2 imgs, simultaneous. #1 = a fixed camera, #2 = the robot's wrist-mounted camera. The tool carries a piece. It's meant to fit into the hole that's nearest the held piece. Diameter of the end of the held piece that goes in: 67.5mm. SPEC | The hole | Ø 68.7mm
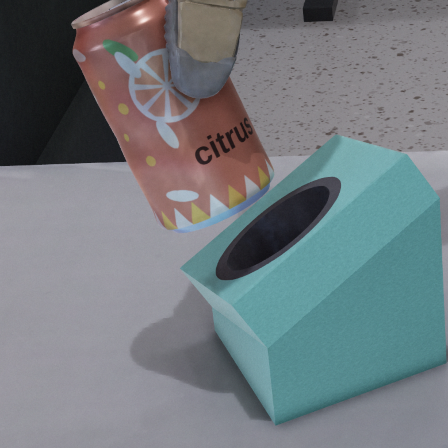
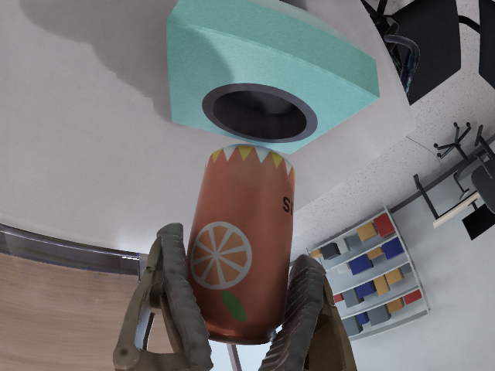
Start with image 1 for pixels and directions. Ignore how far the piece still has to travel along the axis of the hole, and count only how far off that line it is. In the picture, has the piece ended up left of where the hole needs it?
Yes
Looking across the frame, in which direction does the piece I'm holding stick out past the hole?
To the left.
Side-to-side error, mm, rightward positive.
-16.9 mm
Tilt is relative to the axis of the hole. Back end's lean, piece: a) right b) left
a
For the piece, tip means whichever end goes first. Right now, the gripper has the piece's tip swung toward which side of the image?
Left
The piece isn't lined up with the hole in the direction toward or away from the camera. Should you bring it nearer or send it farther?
Farther
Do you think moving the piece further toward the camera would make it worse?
Yes
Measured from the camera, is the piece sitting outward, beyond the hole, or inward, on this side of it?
Inward
